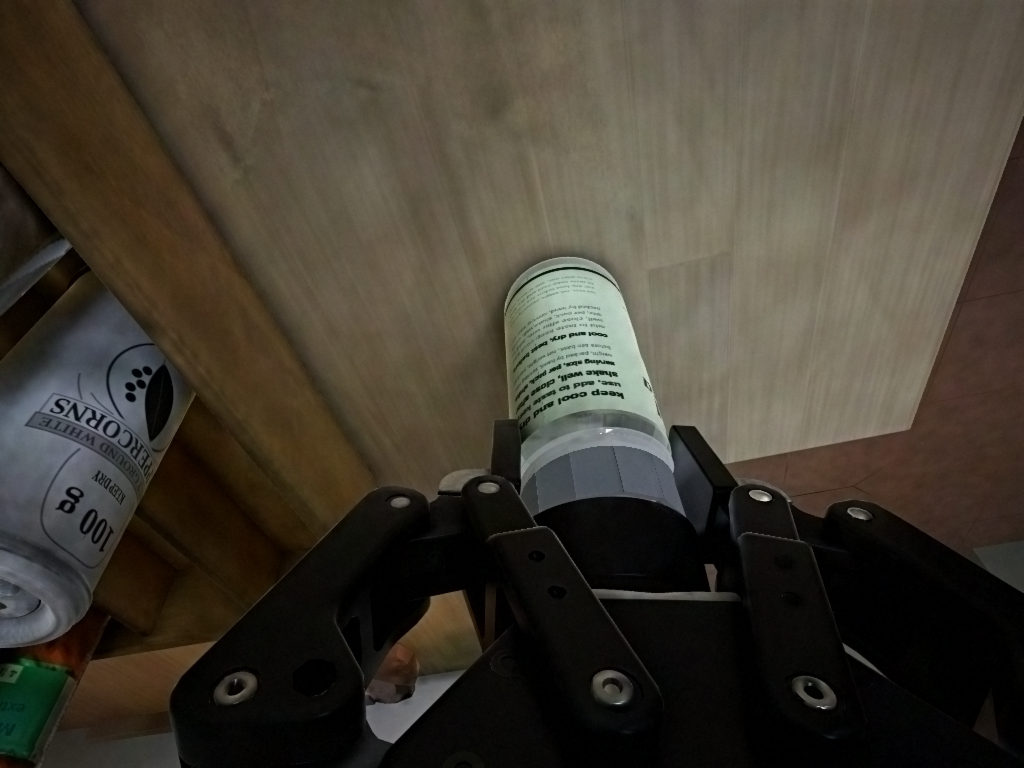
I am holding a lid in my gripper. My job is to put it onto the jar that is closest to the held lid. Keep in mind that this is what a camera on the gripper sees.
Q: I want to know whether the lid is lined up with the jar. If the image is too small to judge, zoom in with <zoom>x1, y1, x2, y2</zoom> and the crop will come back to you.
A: <zoom>440, 440, 720, 720</zoom>
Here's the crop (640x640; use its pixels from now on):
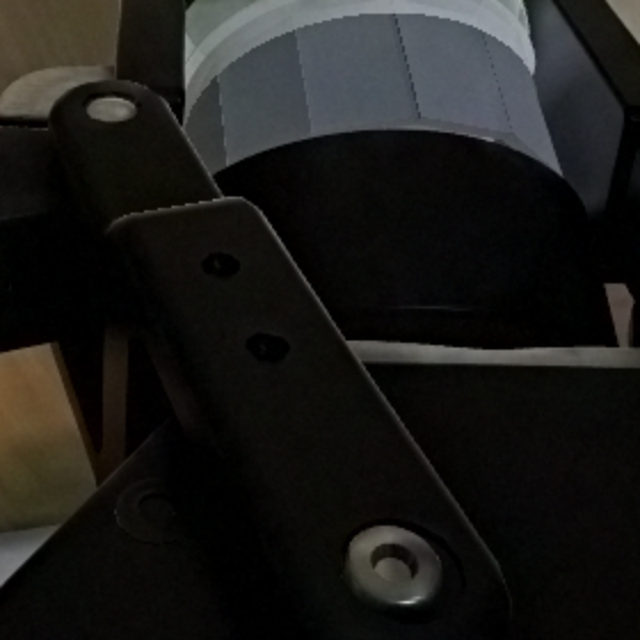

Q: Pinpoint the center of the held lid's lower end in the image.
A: [368, 251]

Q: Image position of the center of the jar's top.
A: [380, 230]

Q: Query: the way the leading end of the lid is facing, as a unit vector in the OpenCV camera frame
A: [0.01, -0.70, 0.72]

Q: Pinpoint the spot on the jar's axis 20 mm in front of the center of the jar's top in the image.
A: [413, 400]

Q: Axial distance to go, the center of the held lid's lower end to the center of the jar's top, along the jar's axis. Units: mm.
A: 2.6 mm

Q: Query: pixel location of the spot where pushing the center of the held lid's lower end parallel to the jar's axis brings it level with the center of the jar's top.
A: [365, 231]

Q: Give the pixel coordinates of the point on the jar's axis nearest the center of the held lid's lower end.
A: [384, 251]

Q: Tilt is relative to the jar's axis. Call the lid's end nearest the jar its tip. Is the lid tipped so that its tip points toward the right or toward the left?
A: Its tip points toward the right.

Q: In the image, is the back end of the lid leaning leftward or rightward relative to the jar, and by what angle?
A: Leftward, 3.7°

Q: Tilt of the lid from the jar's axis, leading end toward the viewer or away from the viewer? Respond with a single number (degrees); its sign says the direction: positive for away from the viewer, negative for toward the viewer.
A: -0.9
